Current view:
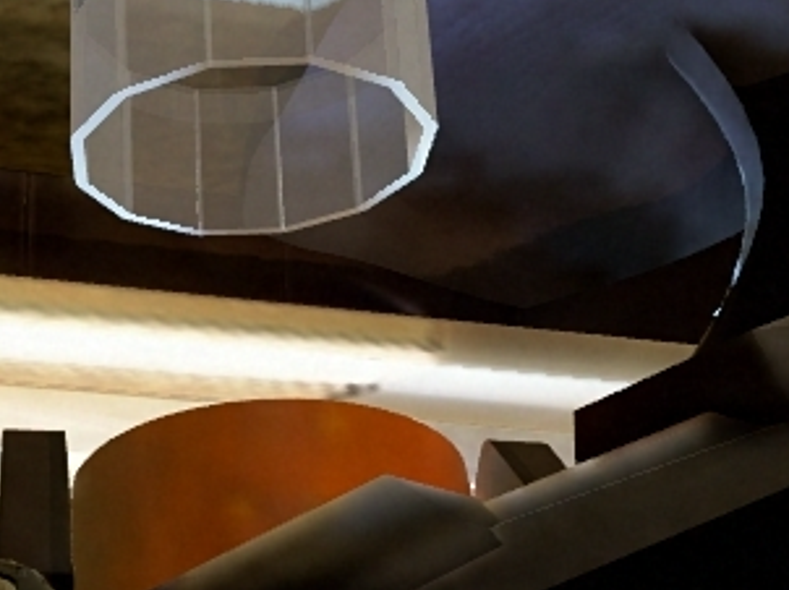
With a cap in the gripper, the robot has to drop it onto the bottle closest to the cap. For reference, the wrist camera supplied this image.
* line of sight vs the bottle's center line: 61 degrees

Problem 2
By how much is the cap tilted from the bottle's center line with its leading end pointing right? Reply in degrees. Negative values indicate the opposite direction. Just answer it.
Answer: -1

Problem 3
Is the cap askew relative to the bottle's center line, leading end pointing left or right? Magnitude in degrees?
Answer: 1 degree left
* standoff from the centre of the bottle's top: 34.1 mm
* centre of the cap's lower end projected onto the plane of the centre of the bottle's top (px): (253, 222)
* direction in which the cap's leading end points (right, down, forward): [0.02, -0.89, 0.46]
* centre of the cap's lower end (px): (265, 487)

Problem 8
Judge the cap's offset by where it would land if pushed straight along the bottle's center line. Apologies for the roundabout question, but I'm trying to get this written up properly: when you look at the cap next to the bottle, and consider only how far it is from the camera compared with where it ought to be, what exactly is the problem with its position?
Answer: It's too far from the camera

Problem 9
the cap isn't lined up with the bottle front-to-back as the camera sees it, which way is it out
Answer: back, away from the camera

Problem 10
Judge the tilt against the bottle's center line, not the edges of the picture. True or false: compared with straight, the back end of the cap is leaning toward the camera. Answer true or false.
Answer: true
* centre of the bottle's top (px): (249, 156)
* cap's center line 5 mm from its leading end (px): (268, 527)
